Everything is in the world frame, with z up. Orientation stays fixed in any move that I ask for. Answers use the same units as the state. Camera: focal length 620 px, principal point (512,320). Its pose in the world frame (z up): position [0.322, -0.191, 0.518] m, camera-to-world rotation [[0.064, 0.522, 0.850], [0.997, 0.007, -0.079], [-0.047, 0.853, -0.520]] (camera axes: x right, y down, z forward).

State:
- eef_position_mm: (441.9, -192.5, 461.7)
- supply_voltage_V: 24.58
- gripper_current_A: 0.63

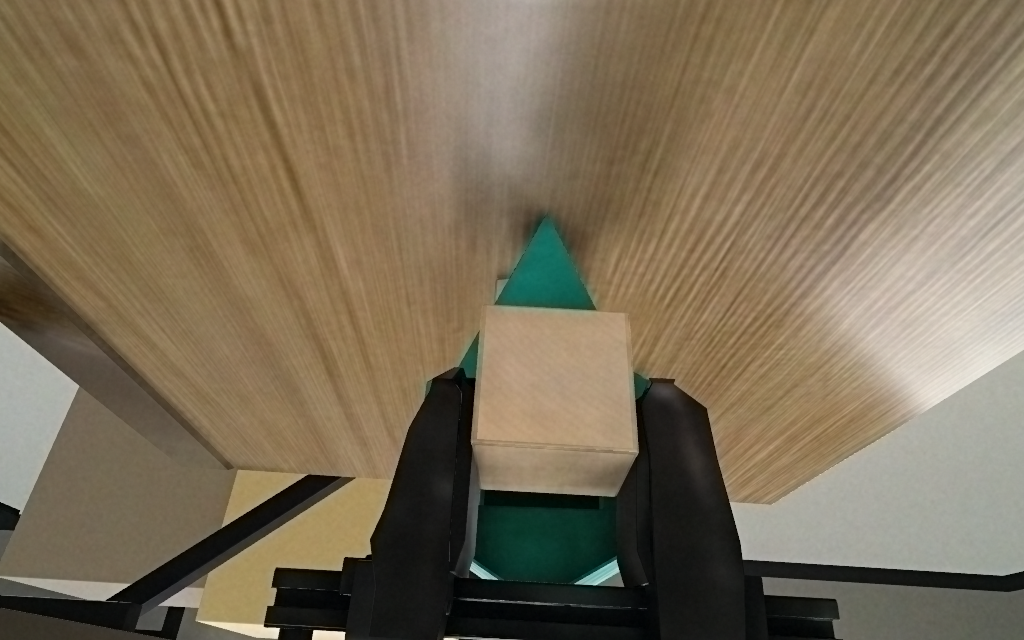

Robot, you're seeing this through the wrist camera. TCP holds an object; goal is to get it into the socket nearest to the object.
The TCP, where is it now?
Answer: (441.9, -192.5, 461.7)
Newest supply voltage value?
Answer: 24.58 V
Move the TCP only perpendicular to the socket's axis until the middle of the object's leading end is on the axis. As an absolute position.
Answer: (441.9, -195.0, 459.2)
